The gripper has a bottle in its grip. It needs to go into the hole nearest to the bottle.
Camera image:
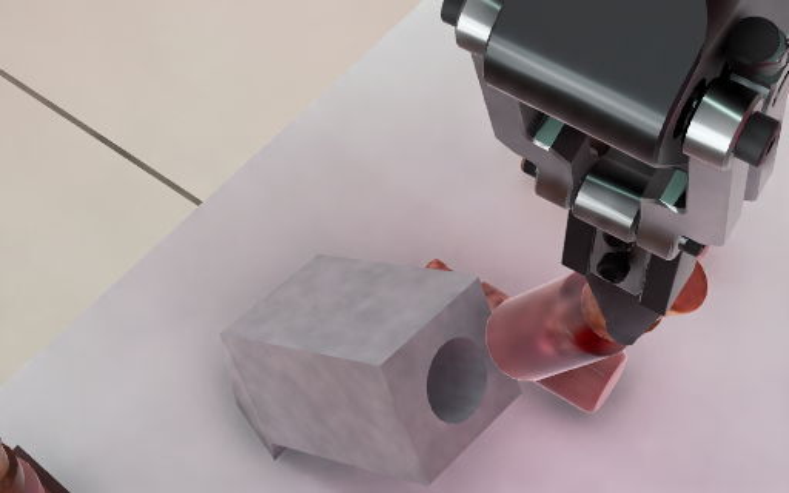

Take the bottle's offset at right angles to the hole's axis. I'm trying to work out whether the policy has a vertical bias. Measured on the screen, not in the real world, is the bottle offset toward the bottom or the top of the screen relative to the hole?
Top
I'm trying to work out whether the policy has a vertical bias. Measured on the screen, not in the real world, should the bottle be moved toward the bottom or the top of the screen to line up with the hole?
Bottom
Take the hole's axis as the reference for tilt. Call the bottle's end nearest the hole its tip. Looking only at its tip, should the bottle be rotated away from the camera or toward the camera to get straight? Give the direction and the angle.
Toward the camera, 21°
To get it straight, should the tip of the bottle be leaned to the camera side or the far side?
Lean it 21° to the camera side.
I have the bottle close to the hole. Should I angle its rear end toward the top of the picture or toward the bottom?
Bottom
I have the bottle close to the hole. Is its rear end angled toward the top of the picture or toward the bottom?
Top
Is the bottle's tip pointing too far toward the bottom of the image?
Yes
